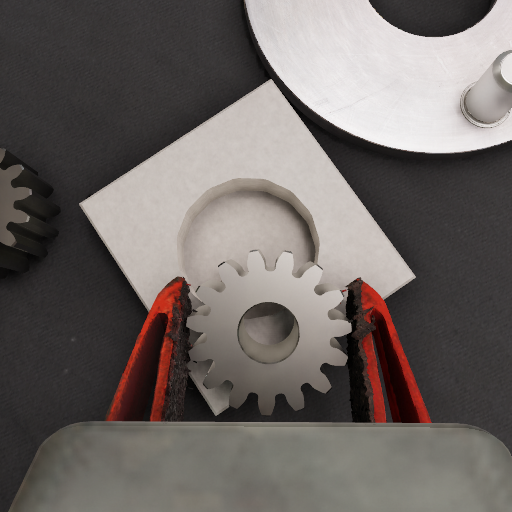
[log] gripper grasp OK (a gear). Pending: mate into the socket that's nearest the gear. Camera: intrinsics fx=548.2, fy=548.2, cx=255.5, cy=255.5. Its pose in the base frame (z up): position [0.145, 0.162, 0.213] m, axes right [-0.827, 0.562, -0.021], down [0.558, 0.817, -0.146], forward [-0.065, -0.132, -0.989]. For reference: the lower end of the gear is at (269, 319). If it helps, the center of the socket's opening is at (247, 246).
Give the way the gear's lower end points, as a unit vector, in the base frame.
[-0.10, -0.13, -0.99]
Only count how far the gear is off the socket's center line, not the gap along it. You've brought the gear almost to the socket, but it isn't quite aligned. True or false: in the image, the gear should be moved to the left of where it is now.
True
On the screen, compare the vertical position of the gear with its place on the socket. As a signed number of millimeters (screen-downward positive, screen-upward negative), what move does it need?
-22.8 mm
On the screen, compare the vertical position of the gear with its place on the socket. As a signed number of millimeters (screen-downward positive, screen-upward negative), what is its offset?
+22.8 mm
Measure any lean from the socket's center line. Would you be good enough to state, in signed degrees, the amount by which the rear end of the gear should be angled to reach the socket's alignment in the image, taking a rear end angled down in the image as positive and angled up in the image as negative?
-10°
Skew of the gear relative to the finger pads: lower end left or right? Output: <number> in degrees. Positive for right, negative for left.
0
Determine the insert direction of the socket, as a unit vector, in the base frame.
[0.00, 0.00, -1.00]
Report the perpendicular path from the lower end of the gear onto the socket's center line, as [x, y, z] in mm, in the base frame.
[-7.4, -22.6, 0.0]
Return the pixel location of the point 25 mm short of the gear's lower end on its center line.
(268, 332)
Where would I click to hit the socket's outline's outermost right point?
(319, 246)
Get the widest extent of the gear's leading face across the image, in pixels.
142 px
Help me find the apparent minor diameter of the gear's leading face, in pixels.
140 px
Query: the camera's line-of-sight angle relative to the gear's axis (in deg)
8°
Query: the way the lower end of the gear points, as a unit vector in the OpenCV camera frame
[0.03, -0.02, 1.00]
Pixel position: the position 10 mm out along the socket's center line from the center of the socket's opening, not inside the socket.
(246, 241)
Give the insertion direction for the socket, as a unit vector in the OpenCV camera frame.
[0.02, 0.15, 0.99]
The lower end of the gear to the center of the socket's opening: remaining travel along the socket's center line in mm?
Unclear when looking along the axis: probably 0 to 13 mm. A side view would help.
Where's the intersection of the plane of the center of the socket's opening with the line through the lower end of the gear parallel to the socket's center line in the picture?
(268, 320)
